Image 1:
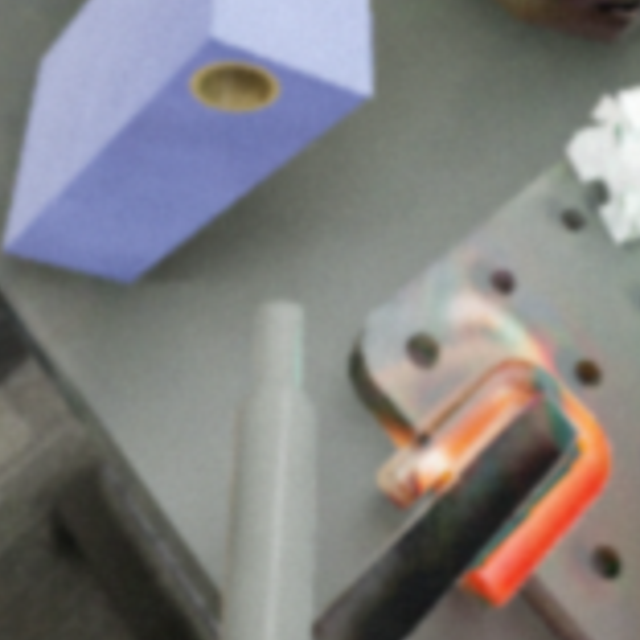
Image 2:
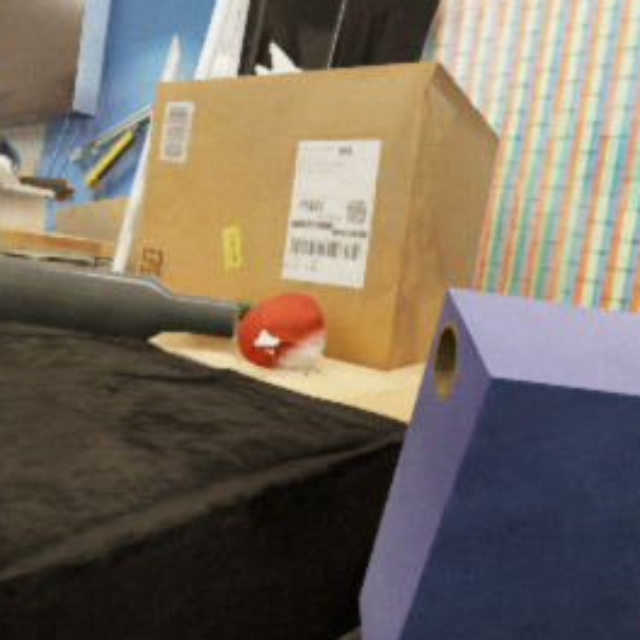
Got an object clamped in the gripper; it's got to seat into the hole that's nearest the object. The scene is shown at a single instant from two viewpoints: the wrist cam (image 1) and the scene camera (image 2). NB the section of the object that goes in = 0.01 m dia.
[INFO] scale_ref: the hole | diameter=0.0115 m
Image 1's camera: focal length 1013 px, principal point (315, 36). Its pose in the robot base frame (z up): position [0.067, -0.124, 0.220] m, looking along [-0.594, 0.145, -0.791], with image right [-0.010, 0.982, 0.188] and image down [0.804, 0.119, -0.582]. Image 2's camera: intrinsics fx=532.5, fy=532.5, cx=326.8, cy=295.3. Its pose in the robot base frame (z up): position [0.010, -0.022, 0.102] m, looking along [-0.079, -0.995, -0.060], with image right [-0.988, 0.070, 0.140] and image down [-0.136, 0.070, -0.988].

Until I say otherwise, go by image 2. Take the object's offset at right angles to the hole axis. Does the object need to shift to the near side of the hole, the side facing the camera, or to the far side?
far
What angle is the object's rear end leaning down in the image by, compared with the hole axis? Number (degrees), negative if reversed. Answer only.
0
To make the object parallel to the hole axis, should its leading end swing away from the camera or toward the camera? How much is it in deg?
away, 1°
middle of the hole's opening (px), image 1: (235, 87)
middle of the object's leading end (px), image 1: (280, 310)
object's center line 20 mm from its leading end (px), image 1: (273, 469)
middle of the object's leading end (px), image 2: (236, 320)
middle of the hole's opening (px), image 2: (444, 359)
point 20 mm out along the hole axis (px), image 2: (333, 345)
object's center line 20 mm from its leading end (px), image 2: (106, 302)
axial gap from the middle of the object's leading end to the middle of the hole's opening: 36.4 mm
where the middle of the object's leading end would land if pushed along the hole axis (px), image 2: (461, 349)
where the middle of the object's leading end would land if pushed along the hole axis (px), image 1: (288, 82)
